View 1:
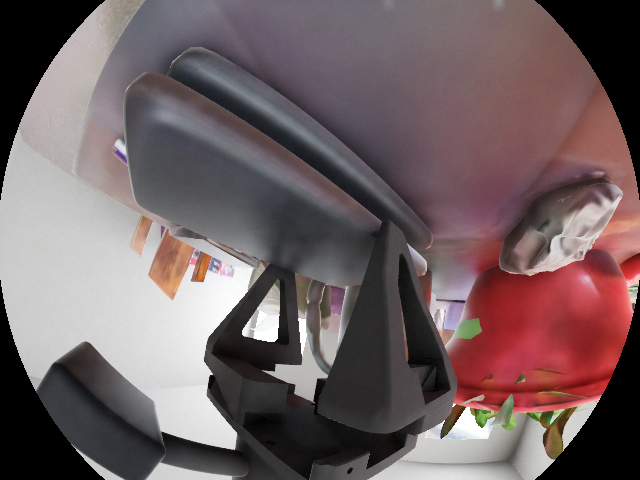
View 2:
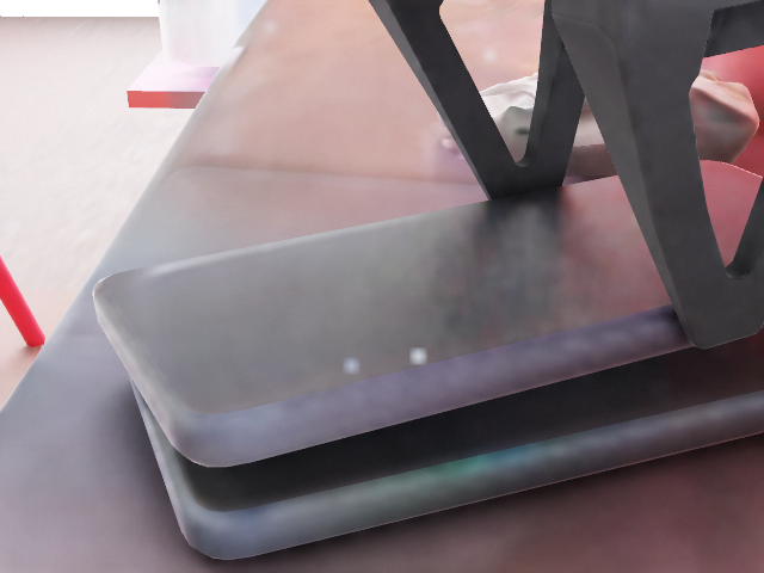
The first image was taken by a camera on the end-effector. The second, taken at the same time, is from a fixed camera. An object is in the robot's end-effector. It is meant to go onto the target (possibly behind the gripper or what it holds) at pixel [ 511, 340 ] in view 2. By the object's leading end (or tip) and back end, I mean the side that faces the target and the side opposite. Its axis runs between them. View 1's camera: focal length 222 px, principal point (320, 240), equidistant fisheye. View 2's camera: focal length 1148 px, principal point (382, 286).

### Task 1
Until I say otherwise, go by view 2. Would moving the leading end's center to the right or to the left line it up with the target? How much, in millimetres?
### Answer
3.2 mm right
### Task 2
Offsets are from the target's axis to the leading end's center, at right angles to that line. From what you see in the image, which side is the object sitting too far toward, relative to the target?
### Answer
The left
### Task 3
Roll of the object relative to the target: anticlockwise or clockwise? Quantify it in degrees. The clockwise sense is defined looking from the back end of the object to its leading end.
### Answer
0°
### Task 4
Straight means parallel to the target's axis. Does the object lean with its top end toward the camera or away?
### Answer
away
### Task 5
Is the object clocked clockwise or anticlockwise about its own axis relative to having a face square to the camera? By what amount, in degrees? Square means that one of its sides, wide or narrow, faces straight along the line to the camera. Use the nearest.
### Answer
23° anticlockwise
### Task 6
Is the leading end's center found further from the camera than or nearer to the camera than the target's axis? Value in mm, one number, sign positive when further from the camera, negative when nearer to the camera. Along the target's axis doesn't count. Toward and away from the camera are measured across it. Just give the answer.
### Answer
-6.0
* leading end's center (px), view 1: (285, 223)
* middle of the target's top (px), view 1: (304, 204)
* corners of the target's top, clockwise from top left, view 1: (172, 51), (435, 249), (347, 257), (151, 162)
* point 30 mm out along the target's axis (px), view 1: (290, 259)
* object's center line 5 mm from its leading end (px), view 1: (283, 231)
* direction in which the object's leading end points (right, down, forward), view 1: [0.13, -0.90, 0.42]
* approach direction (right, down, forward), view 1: [0.19, -0.93, 0.32]
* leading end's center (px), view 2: (498, 304)
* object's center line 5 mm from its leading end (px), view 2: (497, 283)
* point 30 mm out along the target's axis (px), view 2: (516, 221)
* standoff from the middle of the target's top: 12.6 mm
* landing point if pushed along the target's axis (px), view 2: (496, 353)
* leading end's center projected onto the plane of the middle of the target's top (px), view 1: (291, 201)
